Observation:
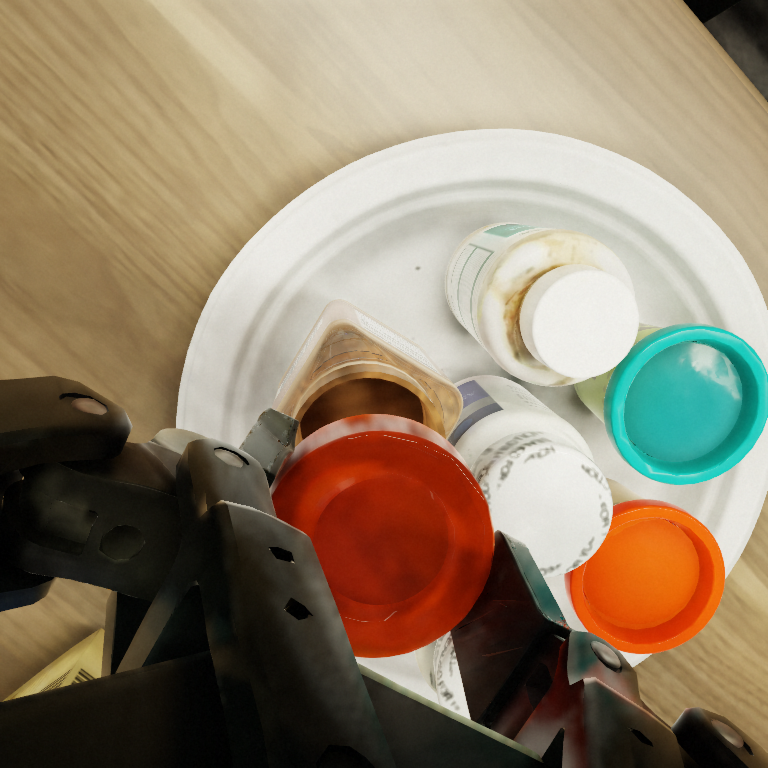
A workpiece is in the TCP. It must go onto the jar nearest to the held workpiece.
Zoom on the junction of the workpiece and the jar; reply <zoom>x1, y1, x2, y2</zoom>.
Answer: <zoom>200, 300, 550, 650</zoom>
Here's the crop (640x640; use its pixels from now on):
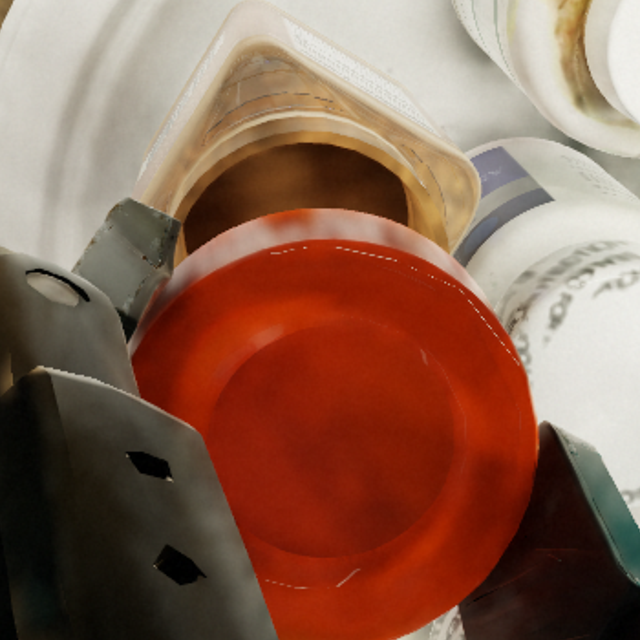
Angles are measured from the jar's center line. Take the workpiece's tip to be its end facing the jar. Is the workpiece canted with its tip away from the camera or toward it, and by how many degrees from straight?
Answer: Tip away from the camera, 3°
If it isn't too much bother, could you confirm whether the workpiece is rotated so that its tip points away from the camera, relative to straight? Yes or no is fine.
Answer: Yes
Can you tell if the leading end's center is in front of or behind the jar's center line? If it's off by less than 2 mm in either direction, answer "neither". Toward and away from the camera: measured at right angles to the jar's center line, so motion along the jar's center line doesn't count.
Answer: Behind
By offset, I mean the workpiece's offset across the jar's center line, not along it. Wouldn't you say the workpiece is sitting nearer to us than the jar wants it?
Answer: No
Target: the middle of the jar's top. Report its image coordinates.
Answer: x=306, y=275
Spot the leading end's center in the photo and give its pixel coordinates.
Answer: x=317, y=403
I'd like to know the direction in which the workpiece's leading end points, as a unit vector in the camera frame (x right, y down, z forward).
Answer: [-0.06, -0.14, 0.99]
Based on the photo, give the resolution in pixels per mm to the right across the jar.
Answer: 7.9
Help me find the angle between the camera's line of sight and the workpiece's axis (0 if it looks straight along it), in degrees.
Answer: 19 degrees
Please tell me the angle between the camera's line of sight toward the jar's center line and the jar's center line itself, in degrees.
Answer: 17 degrees
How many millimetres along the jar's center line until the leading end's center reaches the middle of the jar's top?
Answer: 21.6 mm
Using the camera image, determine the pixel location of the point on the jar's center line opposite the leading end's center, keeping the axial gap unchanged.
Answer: x=314, y=332
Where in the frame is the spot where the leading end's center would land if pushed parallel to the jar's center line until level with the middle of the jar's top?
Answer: x=308, y=338
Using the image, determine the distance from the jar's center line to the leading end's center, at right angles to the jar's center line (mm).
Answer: 8.4 mm
